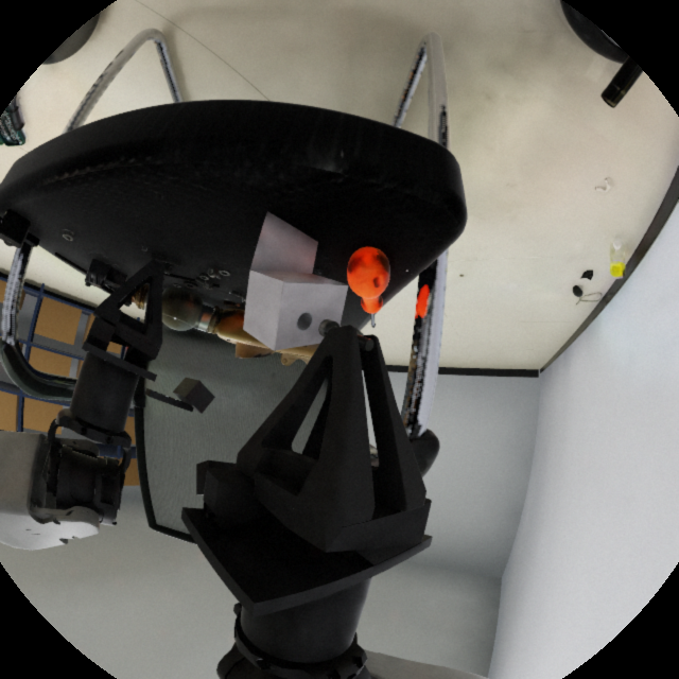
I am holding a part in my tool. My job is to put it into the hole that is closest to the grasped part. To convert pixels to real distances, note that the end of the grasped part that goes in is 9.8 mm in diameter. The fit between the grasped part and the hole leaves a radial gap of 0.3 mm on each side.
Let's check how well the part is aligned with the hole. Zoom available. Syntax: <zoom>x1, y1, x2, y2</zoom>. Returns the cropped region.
<zoom>280, 270, 390, 380</zoom>
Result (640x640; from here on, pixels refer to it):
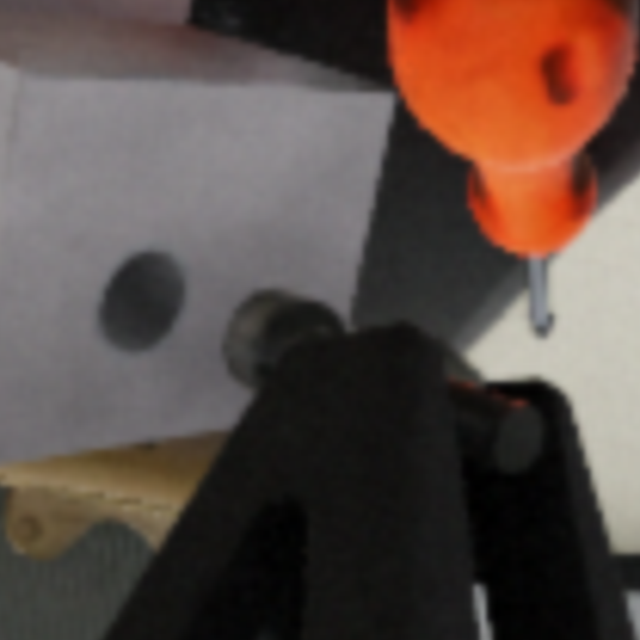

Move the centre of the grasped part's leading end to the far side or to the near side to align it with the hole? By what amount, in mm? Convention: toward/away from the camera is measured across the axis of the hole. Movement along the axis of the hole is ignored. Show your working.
Leading end at (263, 338), hole at (143, 302)
Gap along the axis ≈ 12.0 mm
Pushed straight in, it lands at (176, 296)
Its miss has a component of 27.0 px to the far side
Scale that way ≈ 7.42 px/mm
Offset = 27.0 / 7.42 = 3.6 mm
=> near side, 3.6 mm

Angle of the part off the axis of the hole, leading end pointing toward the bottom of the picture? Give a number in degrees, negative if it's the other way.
+3

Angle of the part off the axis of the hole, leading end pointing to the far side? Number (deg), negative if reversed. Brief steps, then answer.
Leading end at (263, 338)
30 mm back along its center line: (494, 428)
If it were straight, that would be at (524, 463)
The difference has a component of 36.5 px to the near side
At about 6.6 px/mm, that's 36.5 / 6.6 = 5.5 mm
Its back end leans asin(5.5 / 30) = 11° that way, so its leading end points to the far side
=> +11
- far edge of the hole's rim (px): (177, 318)
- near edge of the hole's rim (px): (106, 285)
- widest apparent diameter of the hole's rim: 109 px
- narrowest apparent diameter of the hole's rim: 77 px
